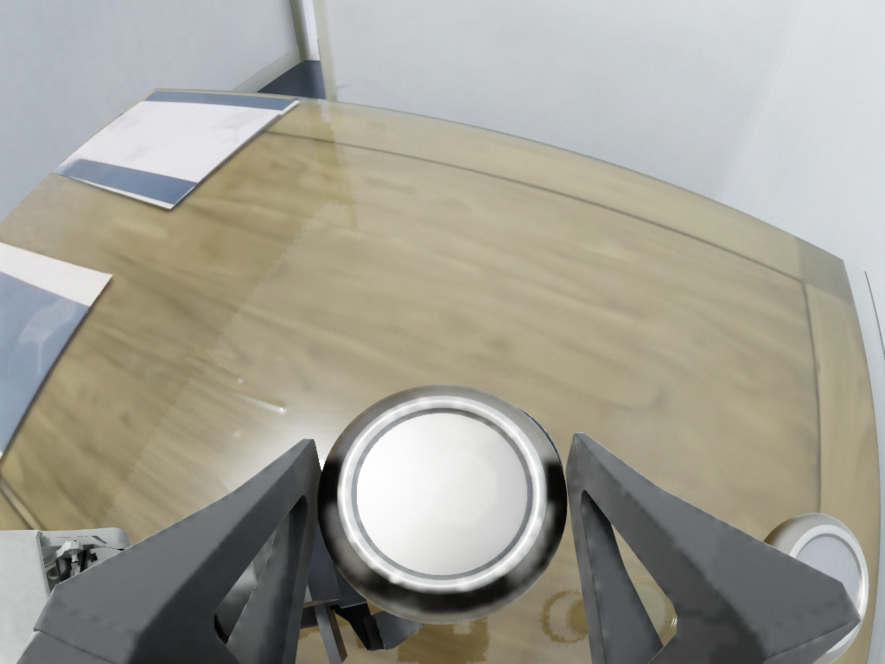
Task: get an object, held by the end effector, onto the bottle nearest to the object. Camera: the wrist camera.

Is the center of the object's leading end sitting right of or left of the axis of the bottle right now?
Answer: Left
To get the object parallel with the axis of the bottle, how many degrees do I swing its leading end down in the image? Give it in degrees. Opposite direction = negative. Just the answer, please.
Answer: 0
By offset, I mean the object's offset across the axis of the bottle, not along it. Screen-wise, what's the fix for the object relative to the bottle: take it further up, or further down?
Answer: Take it further up on the screen.
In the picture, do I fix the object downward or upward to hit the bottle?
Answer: Fix it upward in the picture.
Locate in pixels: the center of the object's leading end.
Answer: [442, 502]
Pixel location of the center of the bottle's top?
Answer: [475, 476]
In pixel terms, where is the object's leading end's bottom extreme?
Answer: [442, 624]
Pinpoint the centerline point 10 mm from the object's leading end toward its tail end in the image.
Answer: [441, 492]
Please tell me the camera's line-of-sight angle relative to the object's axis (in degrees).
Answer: 13°
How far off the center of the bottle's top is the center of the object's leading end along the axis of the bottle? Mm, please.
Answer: 26 mm
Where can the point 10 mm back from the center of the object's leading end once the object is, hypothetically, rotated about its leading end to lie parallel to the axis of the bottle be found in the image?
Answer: [442, 492]
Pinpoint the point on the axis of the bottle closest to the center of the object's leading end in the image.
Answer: [481, 448]
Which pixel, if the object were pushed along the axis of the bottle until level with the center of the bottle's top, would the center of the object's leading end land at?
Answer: [442, 521]
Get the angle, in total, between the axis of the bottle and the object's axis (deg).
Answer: 1°
